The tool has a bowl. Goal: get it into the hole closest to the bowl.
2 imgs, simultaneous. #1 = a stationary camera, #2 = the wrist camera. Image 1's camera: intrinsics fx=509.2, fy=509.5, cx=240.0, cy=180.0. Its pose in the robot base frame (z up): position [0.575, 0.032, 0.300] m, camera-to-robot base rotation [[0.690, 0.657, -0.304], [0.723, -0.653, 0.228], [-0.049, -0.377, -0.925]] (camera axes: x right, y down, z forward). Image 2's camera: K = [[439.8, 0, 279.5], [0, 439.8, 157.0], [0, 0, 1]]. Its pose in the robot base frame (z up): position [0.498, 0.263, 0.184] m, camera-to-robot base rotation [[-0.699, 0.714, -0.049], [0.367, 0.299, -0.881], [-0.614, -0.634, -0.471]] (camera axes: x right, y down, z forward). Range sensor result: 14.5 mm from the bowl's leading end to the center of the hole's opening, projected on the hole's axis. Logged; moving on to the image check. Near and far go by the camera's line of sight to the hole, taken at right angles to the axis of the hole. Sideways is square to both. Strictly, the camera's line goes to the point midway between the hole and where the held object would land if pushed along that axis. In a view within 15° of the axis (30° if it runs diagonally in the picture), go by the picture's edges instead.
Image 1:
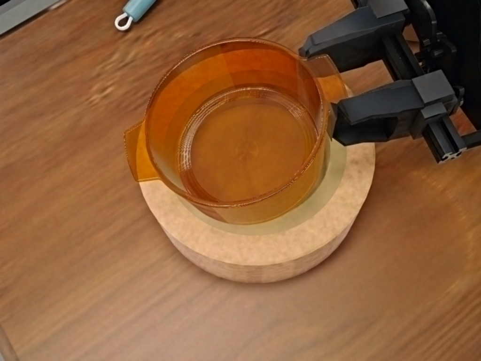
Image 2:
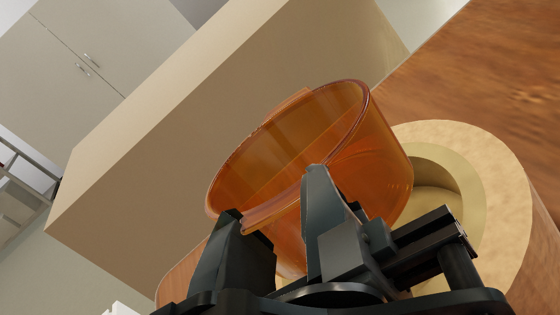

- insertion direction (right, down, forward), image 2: [0.61, 0.63, 0.47]
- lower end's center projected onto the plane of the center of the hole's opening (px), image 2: (352, 226)
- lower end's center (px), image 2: (334, 208)
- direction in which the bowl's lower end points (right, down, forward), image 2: [0.60, 0.72, 0.35]
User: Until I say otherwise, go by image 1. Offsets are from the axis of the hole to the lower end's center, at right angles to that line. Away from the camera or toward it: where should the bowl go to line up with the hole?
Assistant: Away from it
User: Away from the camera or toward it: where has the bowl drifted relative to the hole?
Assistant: Toward it
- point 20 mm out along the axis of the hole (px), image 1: (253, 130)
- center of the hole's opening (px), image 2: (370, 227)
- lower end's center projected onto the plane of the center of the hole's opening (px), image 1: (248, 163)
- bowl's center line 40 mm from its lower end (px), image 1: (232, 117)
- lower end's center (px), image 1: (247, 152)
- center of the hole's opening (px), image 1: (254, 147)
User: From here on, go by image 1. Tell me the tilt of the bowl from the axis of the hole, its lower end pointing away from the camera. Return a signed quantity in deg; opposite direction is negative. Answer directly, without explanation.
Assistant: 1
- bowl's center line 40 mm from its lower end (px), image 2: (281, 144)
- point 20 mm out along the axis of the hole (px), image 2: (346, 201)
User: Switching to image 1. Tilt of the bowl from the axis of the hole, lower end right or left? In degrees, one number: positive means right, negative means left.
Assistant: 8
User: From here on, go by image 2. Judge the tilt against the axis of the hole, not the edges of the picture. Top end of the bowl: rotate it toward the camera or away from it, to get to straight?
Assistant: Toward
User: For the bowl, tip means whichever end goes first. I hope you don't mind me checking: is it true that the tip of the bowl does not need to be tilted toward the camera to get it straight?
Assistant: Yes
